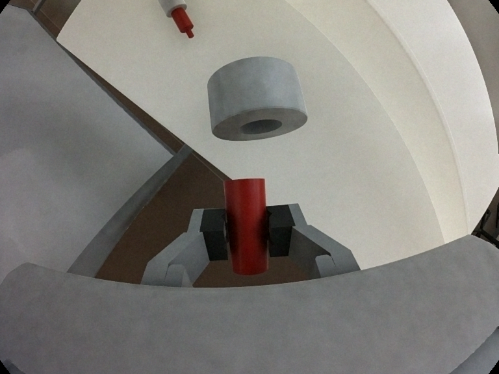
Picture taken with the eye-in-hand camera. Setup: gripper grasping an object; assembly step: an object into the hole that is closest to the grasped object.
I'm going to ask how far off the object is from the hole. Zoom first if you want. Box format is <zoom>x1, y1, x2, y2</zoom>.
<zoom>130, 70, 340, 280</zoom>
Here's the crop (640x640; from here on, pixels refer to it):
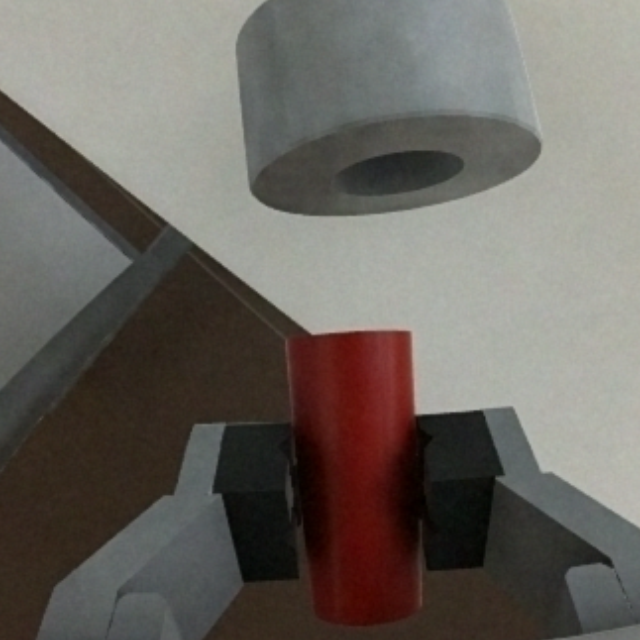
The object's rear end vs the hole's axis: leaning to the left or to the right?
left
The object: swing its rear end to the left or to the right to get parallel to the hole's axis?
right
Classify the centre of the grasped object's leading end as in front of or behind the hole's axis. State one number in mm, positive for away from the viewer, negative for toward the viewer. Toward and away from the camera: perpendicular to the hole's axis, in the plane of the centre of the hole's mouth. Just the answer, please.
-1.1
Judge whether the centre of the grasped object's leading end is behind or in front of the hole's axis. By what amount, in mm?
1.1 mm in front
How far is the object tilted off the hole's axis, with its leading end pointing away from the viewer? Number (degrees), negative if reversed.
0.3
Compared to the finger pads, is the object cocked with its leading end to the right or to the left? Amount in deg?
0.5 degrees left
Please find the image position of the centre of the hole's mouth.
(398, 175)
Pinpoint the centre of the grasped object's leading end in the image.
(348, 336)
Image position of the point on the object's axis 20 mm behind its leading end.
(357, 469)
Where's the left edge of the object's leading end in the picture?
(285, 341)
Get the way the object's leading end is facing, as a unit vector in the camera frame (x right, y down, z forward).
[-0.07, -1.00, 0.04]
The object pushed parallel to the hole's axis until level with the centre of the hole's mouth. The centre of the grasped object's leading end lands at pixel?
(326, 183)
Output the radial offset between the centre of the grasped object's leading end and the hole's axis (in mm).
11.2
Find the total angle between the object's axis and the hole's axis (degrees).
4.3
